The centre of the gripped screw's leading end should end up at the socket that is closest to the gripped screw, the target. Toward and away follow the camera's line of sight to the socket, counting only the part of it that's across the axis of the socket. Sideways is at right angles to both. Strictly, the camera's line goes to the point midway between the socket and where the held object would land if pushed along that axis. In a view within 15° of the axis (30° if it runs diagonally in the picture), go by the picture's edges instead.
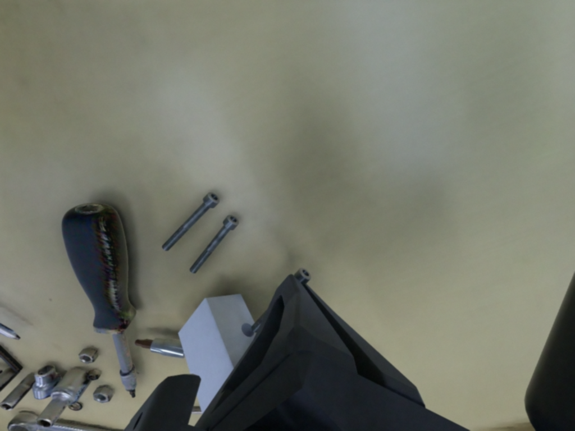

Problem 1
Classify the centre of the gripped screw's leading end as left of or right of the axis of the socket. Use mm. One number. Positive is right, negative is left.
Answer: 2.6

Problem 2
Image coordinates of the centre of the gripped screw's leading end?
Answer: (254, 329)

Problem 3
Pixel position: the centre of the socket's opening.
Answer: (247, 329)

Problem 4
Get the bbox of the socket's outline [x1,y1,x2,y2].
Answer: [241, 323, 254, 336]

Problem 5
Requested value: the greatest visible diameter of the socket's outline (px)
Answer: 15 px

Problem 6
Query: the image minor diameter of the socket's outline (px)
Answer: 11 px

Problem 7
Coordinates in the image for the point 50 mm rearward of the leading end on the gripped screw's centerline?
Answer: (303, 275)

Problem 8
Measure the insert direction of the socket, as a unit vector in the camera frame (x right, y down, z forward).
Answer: [-0.59, 0.73, 0.34]

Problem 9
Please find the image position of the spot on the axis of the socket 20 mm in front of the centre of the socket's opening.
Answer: (265, 310)

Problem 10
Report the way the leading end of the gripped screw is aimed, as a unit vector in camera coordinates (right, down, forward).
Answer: [-0.59, 0.74, 0.33]

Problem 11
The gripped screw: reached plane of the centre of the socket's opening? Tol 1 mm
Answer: no

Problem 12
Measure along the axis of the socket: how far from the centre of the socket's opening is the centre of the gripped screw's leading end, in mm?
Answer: 5.9 mm

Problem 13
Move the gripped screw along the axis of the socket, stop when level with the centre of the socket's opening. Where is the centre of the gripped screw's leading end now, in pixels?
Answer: (249, 334)

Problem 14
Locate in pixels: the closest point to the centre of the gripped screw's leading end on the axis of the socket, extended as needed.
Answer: (252, 324)
